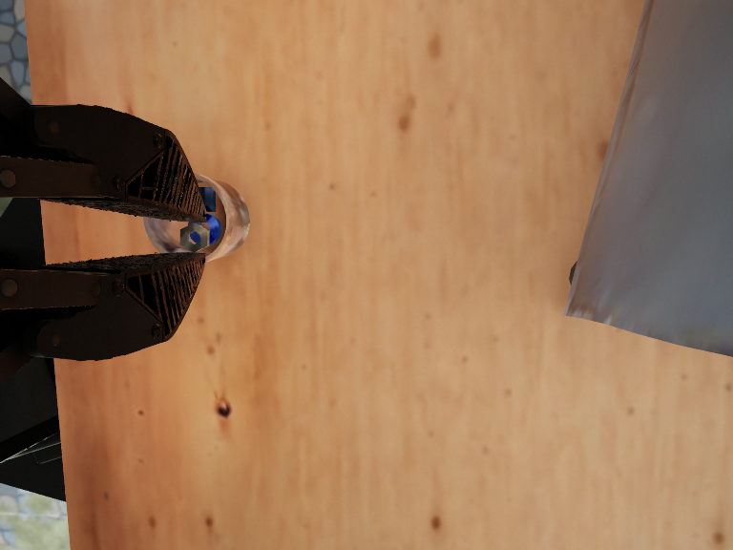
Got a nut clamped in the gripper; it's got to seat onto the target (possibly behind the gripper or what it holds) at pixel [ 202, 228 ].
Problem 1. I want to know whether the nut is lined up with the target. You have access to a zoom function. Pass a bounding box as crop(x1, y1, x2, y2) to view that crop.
crop(150, 180, 270, 300)
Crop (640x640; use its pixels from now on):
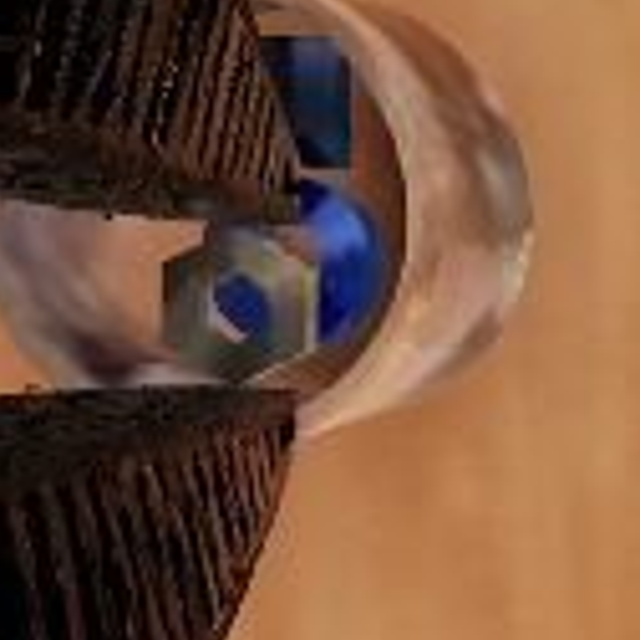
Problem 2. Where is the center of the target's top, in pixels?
x=281, y=259
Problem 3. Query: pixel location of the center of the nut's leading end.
x=246, y=306
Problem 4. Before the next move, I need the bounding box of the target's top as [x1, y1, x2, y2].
[200, 173, 362, 345]
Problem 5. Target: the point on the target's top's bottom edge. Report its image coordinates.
x=282, y=346
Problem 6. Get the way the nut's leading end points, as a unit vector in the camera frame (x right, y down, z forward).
[-0.19, -0.08, 0.98]
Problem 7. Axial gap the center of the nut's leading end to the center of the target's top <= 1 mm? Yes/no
No
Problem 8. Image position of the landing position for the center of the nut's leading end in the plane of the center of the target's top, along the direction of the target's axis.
x=370, y=306
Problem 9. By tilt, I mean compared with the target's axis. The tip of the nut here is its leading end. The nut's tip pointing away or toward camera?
away
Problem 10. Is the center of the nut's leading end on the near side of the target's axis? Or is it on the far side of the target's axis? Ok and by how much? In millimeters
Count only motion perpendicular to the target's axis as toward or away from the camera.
Near side, 8.6 mm
